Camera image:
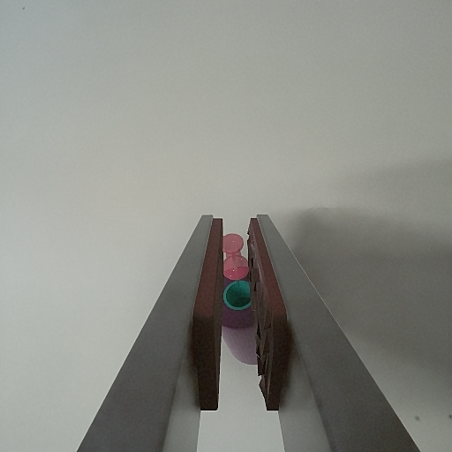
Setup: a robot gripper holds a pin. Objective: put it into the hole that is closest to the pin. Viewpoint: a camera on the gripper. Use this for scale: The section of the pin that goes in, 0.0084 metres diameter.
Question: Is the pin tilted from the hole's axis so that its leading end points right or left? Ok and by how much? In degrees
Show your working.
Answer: Leading end at (238, 286)
20 mm back along its center line: (232, 249)
If it were straight, that would be at (227, 250)
The difference has a component of 5.5 px right
At about 3.35 px/mm, that's 5.5 / 3.35 = 1.6 mm
Its back end leans asin(1.6 / 20) = 5° that way, so its leading end points left
=> 5 degrees left

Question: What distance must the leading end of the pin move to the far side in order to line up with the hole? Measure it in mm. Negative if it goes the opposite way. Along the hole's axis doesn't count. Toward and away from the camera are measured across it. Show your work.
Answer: Leading end at (238, 286), hole at (239, 294)
Gap along the axis ≈ 1.2 mm
Pushed straight in, it lands at (239, 288)
Its miss has a component of 6.0 px to the far side
Scale that way ≈ 2.48 px/mm
Offset = 6.0 / 2.48 = 2.4 mm
=> -2.4
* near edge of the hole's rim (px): (243, 306)
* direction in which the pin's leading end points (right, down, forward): [0.13, 0.72, 0.69]
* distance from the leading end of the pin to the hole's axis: 2.5 mm
